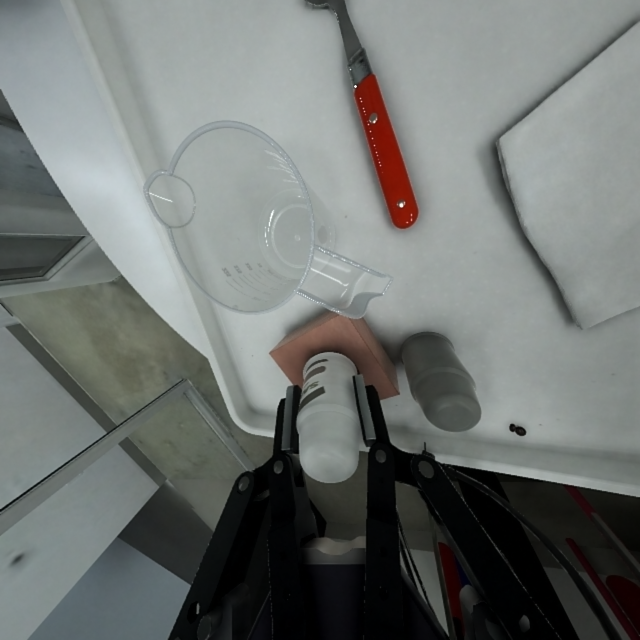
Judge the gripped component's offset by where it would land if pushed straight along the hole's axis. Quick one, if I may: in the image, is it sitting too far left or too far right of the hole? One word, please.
left
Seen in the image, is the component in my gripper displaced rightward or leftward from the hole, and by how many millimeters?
Leftward, 2.3 mm
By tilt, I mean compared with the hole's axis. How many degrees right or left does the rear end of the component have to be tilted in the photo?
12° left.
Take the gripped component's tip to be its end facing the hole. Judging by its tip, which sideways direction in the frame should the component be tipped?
Right
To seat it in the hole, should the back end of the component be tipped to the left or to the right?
left
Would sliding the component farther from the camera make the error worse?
No
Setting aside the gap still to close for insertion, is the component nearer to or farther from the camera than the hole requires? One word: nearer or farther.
nearer
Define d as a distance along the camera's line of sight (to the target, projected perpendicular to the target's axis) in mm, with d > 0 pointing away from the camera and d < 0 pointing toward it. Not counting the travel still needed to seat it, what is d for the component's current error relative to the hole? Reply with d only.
-6.7
